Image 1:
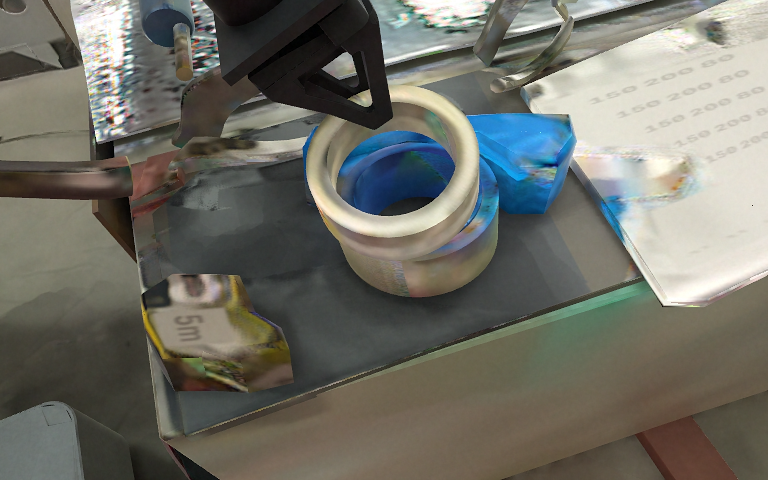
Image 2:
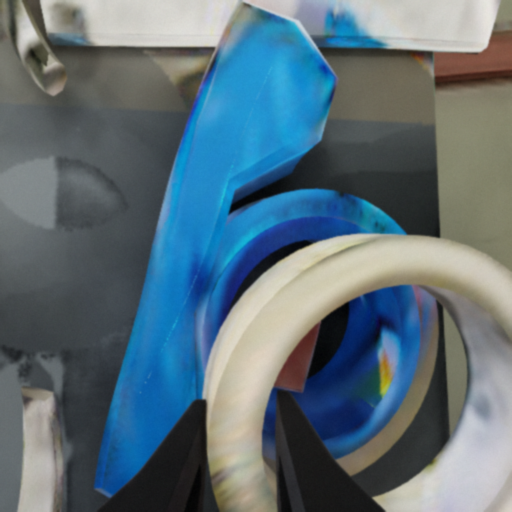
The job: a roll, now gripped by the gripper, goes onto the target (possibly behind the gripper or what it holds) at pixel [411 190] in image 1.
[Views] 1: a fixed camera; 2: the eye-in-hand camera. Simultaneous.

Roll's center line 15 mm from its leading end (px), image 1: (393, 168)
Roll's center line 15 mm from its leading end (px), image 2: (389, 410)
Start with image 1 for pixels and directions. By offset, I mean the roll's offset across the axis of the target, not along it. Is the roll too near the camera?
Yes
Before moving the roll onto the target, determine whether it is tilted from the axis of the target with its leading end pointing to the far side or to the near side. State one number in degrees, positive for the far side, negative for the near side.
+6
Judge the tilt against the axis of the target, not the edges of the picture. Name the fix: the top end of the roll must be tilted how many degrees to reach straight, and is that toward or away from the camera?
6 degrees away from the camera
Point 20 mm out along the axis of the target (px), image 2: (332, 351)
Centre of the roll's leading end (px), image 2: (363, 389)
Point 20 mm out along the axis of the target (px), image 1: (410, 170)
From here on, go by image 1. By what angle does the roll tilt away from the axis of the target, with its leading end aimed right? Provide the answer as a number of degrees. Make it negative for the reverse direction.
+4
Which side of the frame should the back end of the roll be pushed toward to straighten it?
Right
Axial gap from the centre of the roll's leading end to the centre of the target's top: 23 mm
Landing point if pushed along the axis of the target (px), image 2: (337, 369)
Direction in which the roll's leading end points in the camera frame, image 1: [0.13, 0.43, 0.89]
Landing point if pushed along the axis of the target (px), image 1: (398, 206)
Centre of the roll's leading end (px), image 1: (396, 182)
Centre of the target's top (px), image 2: (314, 339)
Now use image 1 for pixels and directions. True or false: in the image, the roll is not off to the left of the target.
False
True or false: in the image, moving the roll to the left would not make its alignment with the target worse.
False
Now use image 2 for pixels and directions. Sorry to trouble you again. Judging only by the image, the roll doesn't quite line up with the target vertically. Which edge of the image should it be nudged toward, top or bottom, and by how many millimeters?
Top, 11 mm
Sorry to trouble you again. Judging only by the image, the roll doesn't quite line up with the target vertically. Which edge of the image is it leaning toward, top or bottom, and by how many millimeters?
Bottom, 11 mm
